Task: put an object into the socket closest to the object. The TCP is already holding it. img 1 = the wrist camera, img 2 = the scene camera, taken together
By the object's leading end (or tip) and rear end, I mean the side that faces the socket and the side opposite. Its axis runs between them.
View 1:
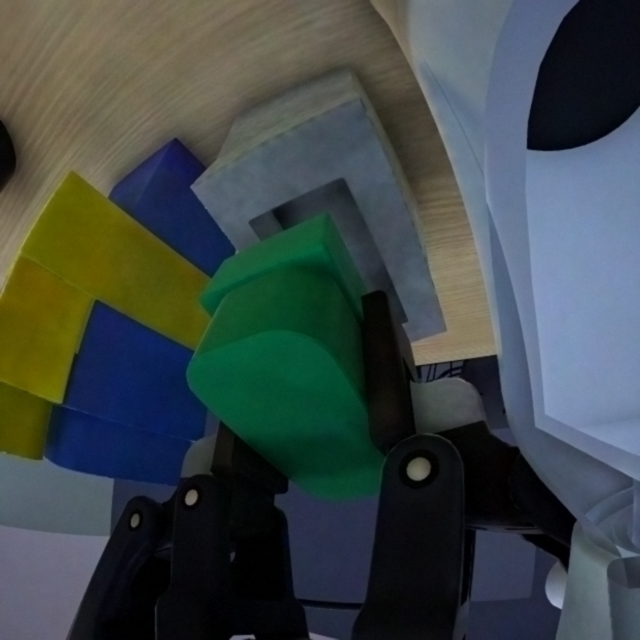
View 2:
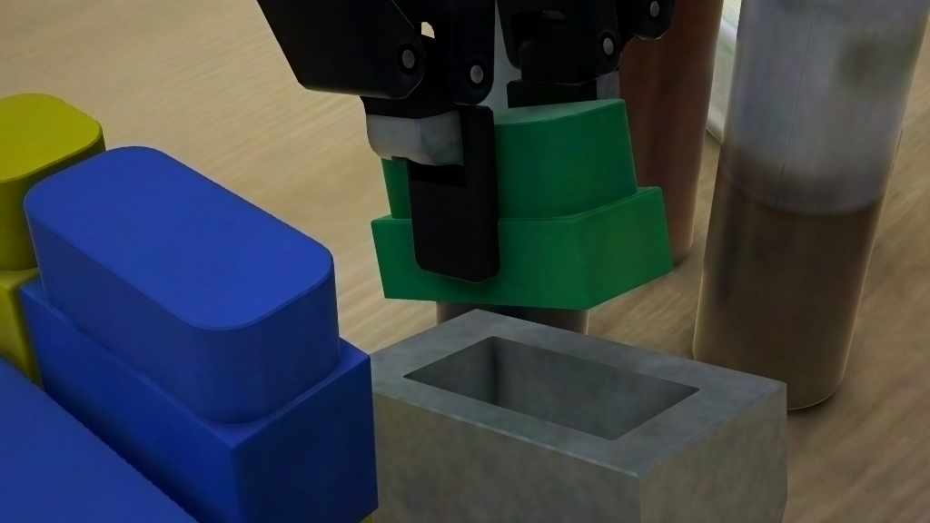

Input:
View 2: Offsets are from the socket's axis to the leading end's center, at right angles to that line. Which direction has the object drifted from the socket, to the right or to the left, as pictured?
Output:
It has drifted to the left.
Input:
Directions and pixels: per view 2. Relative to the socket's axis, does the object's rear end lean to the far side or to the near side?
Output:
far side
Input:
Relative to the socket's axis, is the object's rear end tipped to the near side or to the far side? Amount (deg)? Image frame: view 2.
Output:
far side, 6 degrees
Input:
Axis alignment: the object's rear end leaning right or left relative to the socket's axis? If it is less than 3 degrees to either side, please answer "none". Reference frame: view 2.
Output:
left
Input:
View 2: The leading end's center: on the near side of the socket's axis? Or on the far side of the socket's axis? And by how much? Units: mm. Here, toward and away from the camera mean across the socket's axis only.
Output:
near side, 1.5 mm
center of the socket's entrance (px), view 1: (338, 276)
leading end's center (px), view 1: (326, 328)
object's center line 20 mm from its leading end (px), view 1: (322, 379)
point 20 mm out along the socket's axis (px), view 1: (340, 316)
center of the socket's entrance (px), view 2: (546, 382)
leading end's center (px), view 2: (523, 284)
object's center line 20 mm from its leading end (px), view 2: (508, 199)
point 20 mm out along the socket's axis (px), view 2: (540, 302)
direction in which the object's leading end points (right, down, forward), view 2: [0.17, 0.97, 0.19]
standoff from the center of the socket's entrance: 25.2 mm
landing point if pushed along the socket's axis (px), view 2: (530, 386)
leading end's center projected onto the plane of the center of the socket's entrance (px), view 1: (326, 276)
